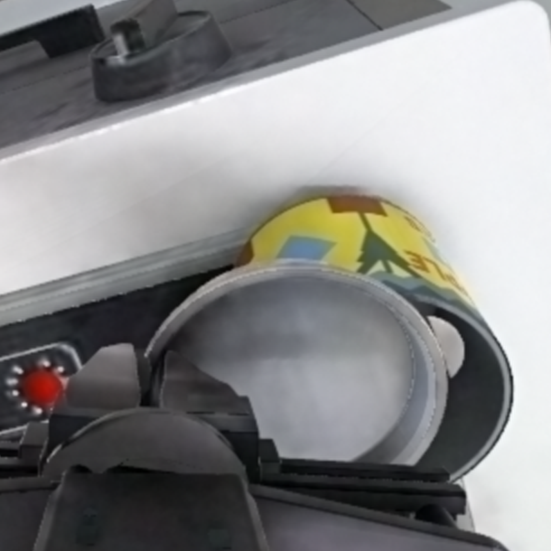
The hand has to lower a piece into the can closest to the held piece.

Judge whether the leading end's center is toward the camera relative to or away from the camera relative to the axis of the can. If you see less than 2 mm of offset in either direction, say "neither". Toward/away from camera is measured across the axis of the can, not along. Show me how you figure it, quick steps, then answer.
Leading end at (284, 372), can at (376, 404)
Gap along the axis ≈ 8.6 mm
Pushed straight in, it lands at (279, 349)
Its miss has a component of 75.1 px toward the camera
Scale that way ≈ 3.49 px/mm
Offset = 75.1 / 3.49 = 21.5 mm
Answer: toward
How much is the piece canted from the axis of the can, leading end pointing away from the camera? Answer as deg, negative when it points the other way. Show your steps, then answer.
Leading end at (284, 372)
10 mm back along its center line: (291, 402)
If it were straight, that would be at (290, 402)
The difference has a component of 0.1 px toward the camera
At about 3.88 px/mm, that's 0.1 / 3.88 = 0.0 mm
Its rear end leans asin(0.0 / 10) = 0° that way
Answer: 0
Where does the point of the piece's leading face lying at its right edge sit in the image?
(415, 341)
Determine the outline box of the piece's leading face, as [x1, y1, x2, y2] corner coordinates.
[153, 257, 417, 474]
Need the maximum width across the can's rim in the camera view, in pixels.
253 px
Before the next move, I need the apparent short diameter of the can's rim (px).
198 px
